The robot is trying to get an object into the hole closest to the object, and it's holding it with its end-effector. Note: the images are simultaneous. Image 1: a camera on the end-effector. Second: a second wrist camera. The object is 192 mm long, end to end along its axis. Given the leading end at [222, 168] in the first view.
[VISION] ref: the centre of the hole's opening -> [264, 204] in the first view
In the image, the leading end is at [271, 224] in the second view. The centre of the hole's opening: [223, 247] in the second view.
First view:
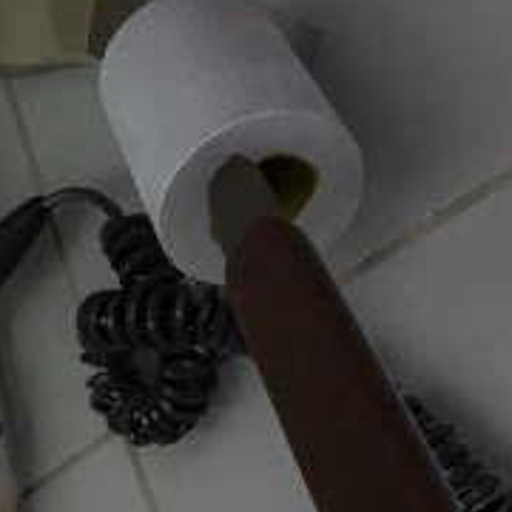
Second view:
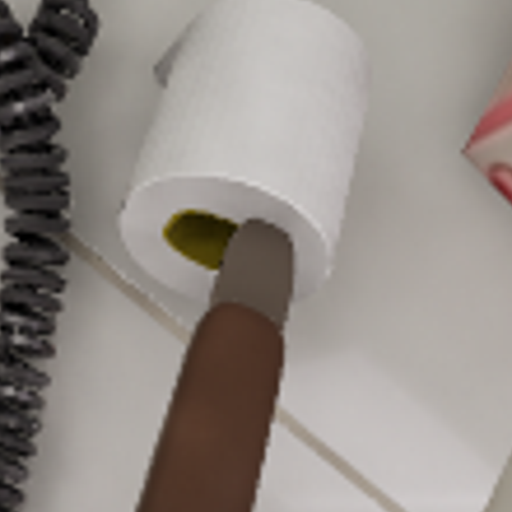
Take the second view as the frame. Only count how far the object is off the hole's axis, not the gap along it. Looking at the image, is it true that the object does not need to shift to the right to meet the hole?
Yes
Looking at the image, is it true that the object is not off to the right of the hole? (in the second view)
No
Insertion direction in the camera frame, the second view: [0.22, -0.84, 0.50]
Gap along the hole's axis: 1 mm
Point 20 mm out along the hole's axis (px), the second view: [199, 329]
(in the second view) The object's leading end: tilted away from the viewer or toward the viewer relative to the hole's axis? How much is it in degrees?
1° away
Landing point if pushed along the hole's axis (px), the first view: [220, 165]
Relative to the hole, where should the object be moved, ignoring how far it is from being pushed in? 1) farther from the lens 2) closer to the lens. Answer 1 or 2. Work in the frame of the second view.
1
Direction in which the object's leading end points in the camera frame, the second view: [0.22, -0.82, 0.52]
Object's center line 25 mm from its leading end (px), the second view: [242, 330]
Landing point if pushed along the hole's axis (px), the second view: [272, 220]
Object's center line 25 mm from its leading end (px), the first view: [261, 251]
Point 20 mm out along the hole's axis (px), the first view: [298, 268]
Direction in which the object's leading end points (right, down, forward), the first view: [-0.39, -0.76, 0.53]
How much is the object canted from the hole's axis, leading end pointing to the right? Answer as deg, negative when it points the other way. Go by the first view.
+1
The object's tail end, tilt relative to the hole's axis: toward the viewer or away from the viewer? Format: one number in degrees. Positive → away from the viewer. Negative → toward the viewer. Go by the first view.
-1
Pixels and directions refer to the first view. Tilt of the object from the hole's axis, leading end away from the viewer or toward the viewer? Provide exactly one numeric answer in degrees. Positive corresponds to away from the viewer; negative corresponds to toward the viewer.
+1
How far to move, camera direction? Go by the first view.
14 mm away from the camera.
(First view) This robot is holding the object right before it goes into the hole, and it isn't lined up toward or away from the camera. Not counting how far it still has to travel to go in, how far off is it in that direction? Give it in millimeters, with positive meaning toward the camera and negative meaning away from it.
+14 mm
